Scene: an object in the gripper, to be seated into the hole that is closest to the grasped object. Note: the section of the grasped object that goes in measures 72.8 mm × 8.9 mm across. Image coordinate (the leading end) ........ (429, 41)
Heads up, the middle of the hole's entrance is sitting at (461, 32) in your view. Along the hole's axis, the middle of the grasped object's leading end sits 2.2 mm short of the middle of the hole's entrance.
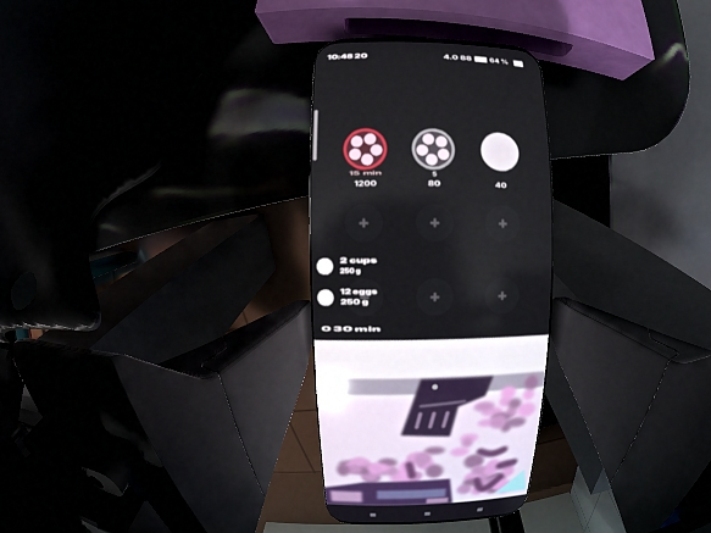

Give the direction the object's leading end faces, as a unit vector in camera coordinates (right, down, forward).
[-0.01, -1.00, -0.07]

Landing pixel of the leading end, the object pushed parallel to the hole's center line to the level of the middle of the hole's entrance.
(429, 36)

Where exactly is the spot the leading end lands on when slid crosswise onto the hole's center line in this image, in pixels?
(462, 38)

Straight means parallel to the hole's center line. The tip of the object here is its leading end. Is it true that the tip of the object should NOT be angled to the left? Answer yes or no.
yes

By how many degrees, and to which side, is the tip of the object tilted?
3° to the left

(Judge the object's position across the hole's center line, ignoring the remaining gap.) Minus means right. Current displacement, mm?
10 mm

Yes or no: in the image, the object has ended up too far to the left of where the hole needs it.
Yes

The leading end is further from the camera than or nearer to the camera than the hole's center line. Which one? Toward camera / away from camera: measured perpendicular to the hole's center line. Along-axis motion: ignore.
further

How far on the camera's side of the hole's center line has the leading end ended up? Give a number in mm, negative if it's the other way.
-3
